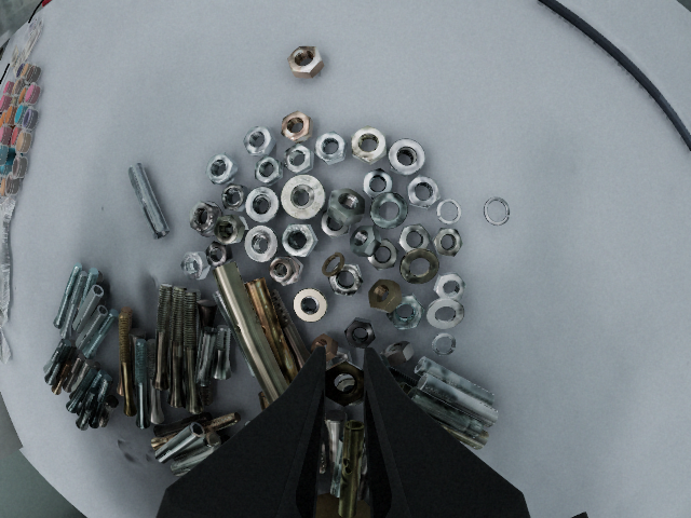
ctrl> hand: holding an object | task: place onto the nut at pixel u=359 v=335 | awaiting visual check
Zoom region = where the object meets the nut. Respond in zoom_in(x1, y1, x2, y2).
zoom_in(280, 290, 430, 440)
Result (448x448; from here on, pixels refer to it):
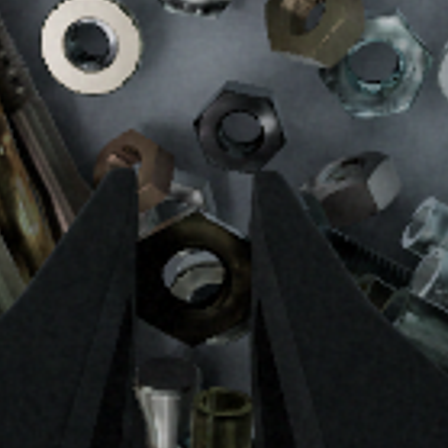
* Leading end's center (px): (193, 271)
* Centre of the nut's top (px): (239, 134)
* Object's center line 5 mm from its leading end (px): (193, 278)
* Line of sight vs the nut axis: 19°
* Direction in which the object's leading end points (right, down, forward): [-0.02, 0.23, 0.97]
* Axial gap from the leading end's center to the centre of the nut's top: 26.8 mm
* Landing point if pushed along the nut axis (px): (216, 192)
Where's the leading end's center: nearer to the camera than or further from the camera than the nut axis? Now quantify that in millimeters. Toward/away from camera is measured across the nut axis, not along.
Further, 10.3 mm
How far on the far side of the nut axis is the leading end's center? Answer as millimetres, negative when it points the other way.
10.3
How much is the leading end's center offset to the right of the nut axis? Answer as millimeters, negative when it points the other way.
-0.9
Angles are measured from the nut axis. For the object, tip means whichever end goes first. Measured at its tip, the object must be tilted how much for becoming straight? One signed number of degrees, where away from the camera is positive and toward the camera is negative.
-19°
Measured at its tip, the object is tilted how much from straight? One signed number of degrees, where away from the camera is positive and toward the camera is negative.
+19°
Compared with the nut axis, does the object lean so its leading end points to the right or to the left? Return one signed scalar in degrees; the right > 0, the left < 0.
-4
